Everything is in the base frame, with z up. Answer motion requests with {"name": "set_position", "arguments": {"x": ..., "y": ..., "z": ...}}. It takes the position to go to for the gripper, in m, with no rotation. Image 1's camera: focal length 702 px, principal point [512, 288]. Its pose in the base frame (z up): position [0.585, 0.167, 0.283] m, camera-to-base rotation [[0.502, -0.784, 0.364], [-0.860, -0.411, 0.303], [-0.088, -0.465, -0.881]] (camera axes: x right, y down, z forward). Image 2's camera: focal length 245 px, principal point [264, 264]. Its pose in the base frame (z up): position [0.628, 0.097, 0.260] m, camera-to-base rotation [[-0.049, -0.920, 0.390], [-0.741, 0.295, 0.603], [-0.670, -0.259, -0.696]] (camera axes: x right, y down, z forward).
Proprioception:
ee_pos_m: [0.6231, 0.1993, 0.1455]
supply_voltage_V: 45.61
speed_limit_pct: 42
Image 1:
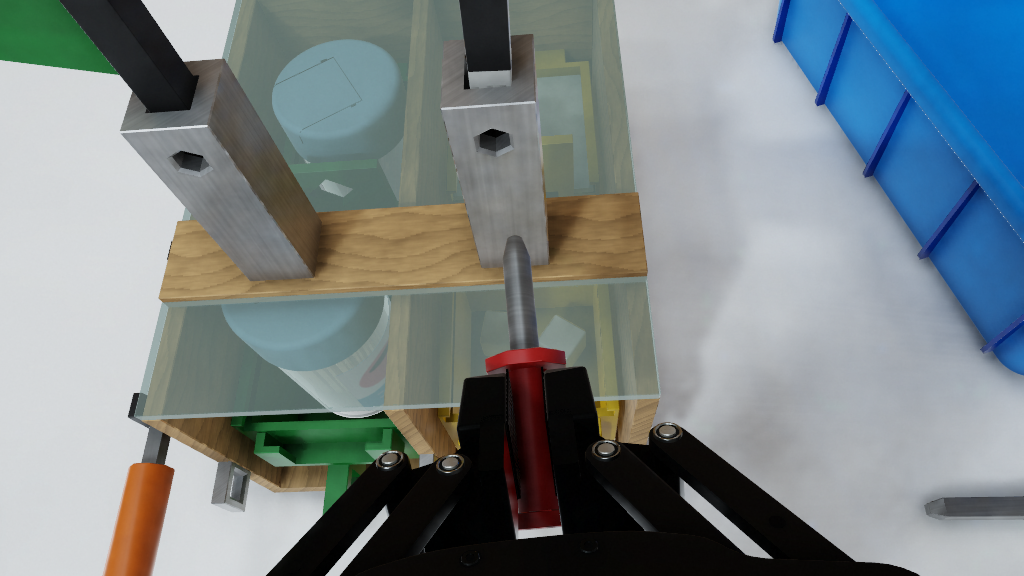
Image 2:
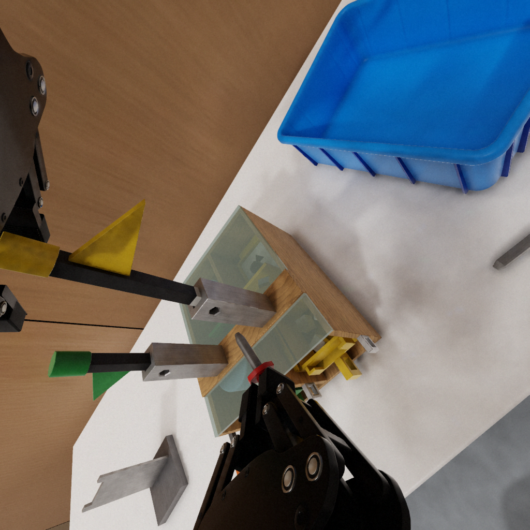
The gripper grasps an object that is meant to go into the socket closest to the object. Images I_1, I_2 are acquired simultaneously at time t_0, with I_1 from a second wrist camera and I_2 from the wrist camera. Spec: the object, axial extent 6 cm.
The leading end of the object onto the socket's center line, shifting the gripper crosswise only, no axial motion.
{"name": "set_position", "arguments": {"x": 0.6213, "y": 0.2023, "z": 0.1530}}

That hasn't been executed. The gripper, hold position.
{"name": "set_position", "arguments": {"x": 0.6231, "y": 0.1993, "z": 0.1455}}
